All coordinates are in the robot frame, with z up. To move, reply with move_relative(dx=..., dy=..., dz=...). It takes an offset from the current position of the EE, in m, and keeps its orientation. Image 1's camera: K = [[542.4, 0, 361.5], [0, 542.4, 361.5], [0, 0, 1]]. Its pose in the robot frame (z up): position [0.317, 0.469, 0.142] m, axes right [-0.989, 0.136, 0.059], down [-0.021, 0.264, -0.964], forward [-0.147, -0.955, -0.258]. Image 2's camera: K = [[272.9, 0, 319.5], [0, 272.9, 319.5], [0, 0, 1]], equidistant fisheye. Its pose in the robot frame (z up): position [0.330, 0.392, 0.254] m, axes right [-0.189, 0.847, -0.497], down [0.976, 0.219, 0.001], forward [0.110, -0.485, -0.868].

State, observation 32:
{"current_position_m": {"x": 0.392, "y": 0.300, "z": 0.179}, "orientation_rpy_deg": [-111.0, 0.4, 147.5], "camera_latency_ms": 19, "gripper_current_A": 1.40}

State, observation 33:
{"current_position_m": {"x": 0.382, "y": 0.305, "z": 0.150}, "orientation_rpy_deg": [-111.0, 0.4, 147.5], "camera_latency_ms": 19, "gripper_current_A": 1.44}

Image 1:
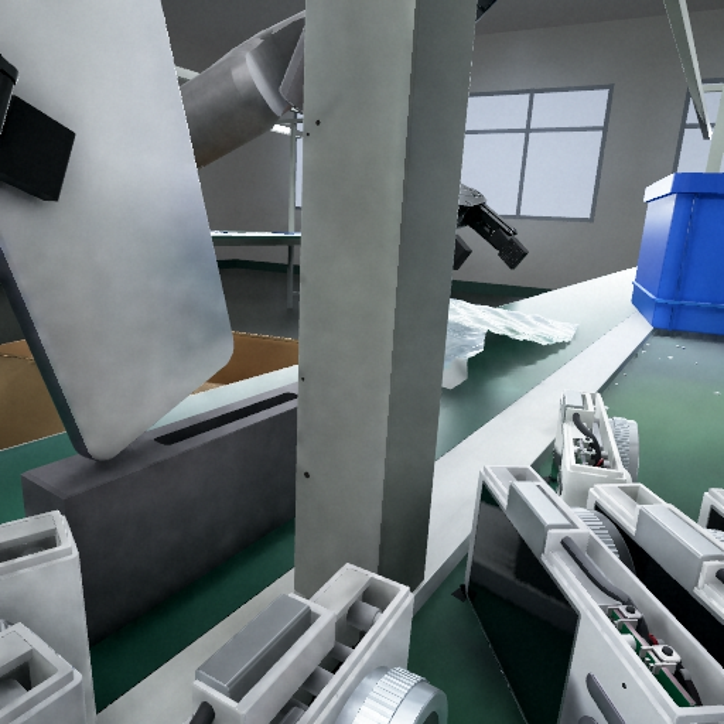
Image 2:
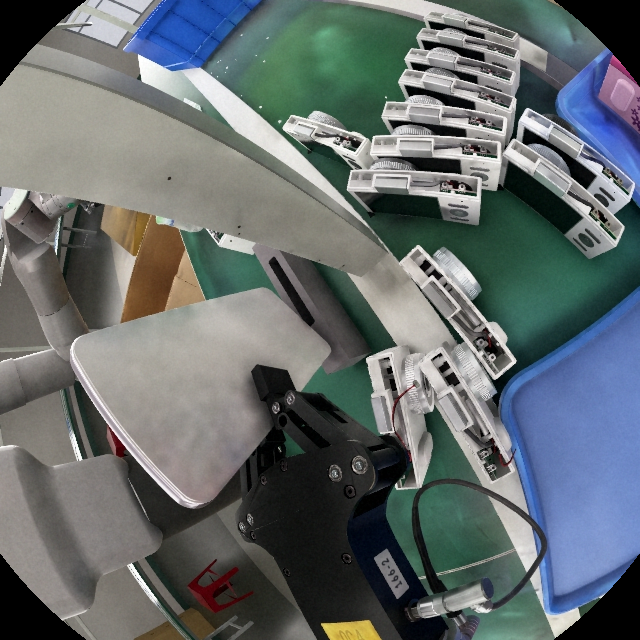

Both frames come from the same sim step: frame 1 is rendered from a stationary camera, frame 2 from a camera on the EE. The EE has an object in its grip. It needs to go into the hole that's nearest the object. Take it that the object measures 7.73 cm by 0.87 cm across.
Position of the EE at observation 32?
{"x": 0.392, "y": 0.300, "z": 0.179}

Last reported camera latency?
19 ms

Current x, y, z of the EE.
{"x": 0.382, "y": 0.305, "z": 0.150}
